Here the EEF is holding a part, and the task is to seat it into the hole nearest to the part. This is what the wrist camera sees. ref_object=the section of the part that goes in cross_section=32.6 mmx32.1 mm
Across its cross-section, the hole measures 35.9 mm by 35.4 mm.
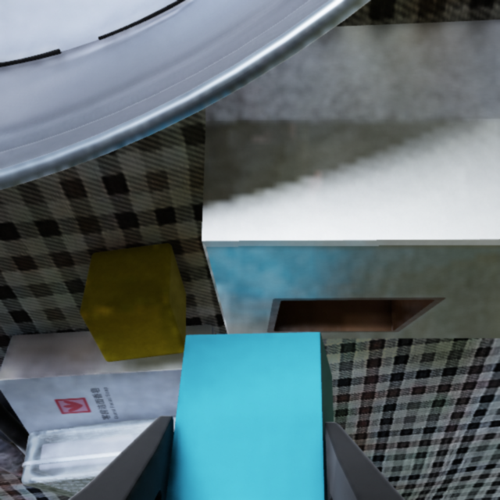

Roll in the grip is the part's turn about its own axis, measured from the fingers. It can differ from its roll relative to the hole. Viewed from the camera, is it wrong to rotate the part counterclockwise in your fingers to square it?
Yes
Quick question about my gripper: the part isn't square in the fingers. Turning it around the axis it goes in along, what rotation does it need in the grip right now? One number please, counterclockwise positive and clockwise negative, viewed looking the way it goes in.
-13.7°
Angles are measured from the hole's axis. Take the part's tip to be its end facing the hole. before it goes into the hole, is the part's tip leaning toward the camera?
no
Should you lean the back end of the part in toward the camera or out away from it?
away
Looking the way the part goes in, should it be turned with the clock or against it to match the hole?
With it
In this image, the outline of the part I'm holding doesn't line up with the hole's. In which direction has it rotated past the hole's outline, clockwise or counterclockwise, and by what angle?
Counterclockwise, 13.2°.
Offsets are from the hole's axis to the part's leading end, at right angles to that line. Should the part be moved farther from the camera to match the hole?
Yes
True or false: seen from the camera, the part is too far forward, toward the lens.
True
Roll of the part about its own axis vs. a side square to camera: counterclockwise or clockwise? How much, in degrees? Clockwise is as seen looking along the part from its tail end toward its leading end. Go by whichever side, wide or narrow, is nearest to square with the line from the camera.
13.1° counterclockwise
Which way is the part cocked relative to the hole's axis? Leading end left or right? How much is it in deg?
2.5° right
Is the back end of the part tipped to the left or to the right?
left
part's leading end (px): [263, 356]
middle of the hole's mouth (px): [344, 317]
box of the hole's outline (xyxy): [273, 299, 435, 331]
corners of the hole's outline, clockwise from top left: [278, 300], [435, 299], [395, 330], [273, 331]
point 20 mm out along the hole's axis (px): [349, 396]
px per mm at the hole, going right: 3.9
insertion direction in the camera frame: [0.00, -0.94, 0.35]
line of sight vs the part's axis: 71.1°
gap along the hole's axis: 10 mm
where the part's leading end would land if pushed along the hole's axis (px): [263, 317]
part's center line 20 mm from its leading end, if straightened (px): [264, 440]
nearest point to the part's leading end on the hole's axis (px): [346, 356]
